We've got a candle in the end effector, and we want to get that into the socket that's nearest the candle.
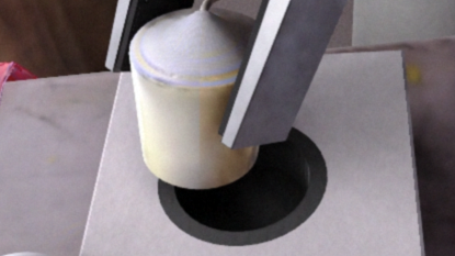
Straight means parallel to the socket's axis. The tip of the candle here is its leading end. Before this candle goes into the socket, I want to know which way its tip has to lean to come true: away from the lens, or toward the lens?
Away from the lens
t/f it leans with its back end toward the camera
false
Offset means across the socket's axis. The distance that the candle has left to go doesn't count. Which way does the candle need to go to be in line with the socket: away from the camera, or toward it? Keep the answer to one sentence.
It needs to go toward the camera.
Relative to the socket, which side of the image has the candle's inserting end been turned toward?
Left
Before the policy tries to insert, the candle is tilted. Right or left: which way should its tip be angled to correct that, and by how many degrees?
Right, 7 degrees
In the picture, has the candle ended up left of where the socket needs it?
Yes
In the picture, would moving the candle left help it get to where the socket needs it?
No
